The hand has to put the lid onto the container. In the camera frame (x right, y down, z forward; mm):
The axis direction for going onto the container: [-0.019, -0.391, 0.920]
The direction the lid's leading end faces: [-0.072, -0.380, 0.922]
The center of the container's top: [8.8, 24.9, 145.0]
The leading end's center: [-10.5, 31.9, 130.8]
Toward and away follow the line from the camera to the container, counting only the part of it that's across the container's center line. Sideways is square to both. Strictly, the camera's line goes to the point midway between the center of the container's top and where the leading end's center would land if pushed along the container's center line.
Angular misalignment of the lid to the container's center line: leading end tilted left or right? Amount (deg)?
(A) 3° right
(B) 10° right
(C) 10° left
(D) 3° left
D
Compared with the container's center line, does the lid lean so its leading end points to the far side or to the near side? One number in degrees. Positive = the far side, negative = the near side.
1
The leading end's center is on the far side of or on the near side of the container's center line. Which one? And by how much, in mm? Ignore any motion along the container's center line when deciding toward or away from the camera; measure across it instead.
0 mm
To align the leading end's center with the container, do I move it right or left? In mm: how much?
20 mm right
